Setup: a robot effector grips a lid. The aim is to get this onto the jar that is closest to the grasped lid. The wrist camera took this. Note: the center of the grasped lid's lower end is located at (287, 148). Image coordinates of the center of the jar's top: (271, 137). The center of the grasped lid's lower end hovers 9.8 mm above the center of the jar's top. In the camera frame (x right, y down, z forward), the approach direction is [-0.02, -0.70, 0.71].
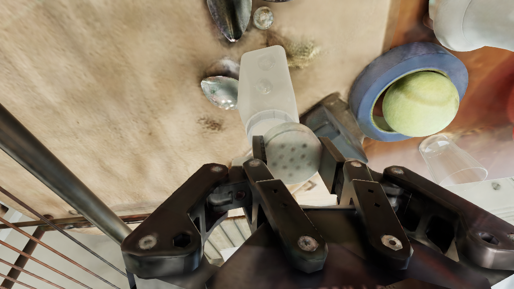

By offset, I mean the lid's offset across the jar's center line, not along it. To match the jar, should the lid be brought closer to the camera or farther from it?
Closer
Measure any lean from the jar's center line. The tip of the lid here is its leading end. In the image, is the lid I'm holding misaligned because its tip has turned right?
No
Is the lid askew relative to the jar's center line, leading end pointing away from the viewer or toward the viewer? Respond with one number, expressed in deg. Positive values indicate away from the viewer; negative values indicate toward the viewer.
21
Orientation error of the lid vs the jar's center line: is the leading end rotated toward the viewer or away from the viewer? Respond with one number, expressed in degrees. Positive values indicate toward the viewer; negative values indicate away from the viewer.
-21
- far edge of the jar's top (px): (274, 153)
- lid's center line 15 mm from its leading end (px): (291, 158)
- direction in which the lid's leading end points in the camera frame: [-0.06, -0.40, 0.92]
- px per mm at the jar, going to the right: 1.4
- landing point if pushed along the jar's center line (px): (286, 139)
